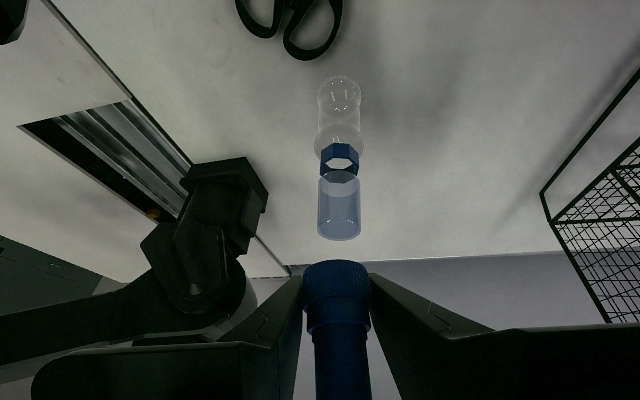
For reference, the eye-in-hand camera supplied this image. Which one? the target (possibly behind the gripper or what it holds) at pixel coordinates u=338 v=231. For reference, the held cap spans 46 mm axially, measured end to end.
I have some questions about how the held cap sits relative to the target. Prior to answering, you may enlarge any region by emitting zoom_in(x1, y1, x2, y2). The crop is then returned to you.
zoom_in(200, 130, 470, 400)
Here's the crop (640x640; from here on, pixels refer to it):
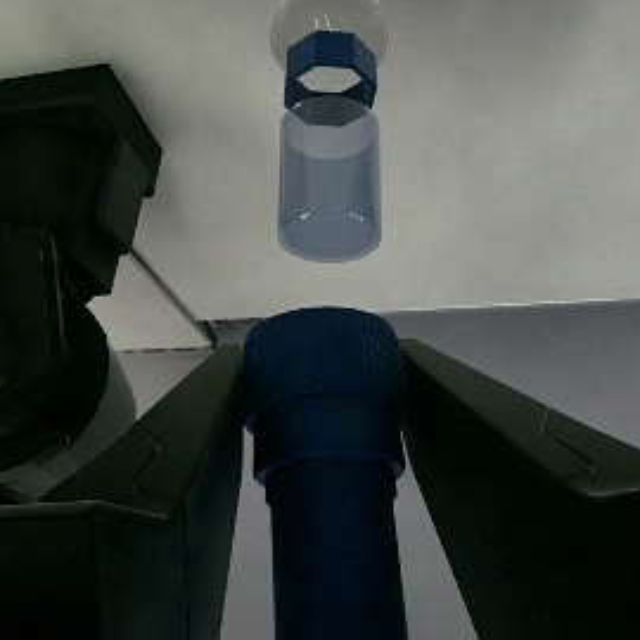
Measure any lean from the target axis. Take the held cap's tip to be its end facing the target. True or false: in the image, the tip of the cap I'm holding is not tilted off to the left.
False
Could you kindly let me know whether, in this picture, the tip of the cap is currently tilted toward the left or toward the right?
The tip is tilted toward the left.
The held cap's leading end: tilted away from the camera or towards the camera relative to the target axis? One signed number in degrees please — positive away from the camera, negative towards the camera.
5.1
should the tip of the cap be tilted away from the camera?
no
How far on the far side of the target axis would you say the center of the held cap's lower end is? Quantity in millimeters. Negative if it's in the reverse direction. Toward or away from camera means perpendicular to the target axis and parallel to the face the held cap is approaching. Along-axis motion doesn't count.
3.2
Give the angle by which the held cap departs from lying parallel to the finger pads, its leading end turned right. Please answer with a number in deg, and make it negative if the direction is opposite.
1.3
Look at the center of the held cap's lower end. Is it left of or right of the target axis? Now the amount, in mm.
Left, 1.7 mm
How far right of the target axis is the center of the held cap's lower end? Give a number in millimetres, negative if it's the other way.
-1.7
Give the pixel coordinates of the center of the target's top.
(329, 240)
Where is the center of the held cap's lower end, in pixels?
(319, 343)
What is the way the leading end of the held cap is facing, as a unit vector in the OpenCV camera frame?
[-0.03, -0.74, 0.67]
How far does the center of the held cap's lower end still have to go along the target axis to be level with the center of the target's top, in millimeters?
19.5 mm
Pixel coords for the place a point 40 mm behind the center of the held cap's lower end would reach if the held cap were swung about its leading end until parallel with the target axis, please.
(316, 625)
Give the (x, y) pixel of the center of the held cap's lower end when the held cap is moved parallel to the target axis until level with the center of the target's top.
(320, 248)
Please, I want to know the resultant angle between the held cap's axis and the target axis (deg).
6.8°
